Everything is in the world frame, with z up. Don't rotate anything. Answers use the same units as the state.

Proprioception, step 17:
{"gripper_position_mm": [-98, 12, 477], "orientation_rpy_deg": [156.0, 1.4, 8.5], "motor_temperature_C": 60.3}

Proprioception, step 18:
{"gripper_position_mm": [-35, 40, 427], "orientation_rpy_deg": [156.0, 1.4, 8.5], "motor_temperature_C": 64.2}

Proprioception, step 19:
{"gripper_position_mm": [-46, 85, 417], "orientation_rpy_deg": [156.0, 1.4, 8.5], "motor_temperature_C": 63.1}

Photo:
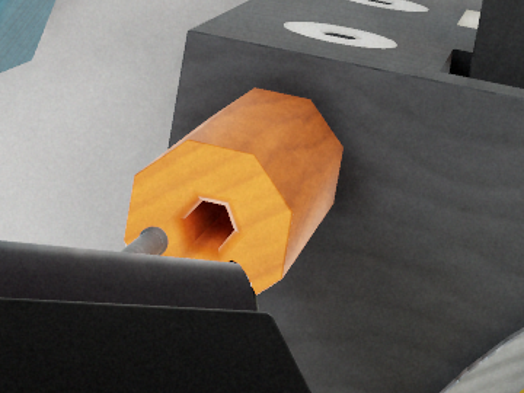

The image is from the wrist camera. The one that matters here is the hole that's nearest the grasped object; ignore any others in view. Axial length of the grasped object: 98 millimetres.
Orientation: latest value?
[156.0, 1.4, 8.5]
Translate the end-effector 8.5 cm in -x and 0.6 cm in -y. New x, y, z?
[-131, 79, 417]
